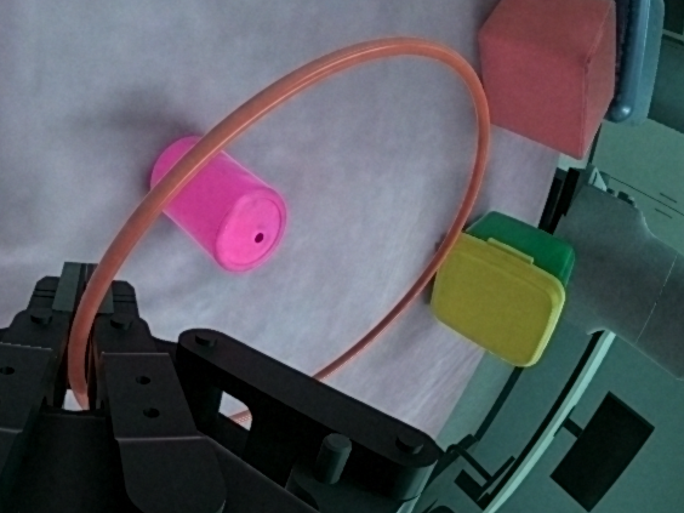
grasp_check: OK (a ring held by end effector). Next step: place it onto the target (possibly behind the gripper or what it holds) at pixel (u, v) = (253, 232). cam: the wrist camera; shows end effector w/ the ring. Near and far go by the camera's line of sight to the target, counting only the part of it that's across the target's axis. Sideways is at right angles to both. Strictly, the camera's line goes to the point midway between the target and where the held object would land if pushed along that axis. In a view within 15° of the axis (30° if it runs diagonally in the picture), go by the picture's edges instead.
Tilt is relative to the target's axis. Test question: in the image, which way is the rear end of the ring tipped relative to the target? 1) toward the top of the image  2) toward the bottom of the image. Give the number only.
2
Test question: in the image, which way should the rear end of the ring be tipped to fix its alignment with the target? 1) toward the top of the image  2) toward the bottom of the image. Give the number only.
1
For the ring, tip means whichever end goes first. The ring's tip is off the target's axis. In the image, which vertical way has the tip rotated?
Up
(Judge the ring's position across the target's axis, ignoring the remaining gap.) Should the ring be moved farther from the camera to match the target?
No
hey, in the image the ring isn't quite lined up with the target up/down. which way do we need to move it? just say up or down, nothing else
up
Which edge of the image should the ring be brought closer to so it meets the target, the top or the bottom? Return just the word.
top
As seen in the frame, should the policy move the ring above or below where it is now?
Above
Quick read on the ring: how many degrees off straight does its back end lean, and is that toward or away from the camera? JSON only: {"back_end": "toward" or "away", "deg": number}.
{"back_end": "away", "deg": 7.3}
